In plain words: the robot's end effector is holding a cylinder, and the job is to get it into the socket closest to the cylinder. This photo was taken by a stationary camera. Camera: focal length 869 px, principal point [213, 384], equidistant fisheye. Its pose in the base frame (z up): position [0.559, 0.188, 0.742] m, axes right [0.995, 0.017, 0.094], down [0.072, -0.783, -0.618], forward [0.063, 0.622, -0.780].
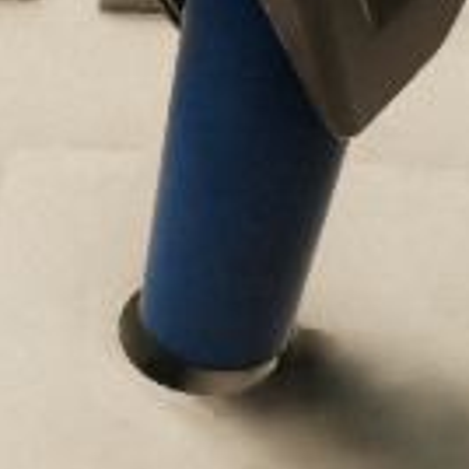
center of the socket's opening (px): [201, 329]
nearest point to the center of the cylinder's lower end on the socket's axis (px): [203, 311]
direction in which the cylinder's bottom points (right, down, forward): [-0.16, 0.67, 0.73]
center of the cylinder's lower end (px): [214, 319]
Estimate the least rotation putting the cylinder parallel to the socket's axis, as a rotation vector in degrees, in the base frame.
[4, -4, 0]
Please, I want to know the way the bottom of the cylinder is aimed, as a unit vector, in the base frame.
[-0.07, -0.07, -0.99]
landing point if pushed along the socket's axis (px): [212, 337]
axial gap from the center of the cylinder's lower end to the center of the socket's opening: 2.7 mm
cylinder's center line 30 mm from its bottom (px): [275, 52]
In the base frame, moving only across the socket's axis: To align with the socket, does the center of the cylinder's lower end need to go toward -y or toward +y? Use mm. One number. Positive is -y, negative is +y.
-1.0
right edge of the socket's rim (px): [283, 340]
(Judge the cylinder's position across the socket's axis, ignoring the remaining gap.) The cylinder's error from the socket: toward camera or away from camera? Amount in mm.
Toward camera, 0.9 mm.
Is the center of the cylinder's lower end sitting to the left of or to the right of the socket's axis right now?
right
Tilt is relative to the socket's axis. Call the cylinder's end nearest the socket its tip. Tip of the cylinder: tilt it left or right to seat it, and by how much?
Right by 3°
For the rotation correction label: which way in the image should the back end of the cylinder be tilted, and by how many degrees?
Left, 3°
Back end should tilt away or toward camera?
toward
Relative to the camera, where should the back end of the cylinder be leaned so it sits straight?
Toward the camera
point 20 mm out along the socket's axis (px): [220, 178]
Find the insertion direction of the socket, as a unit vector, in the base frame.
[0.00, 0.00, -1.00]
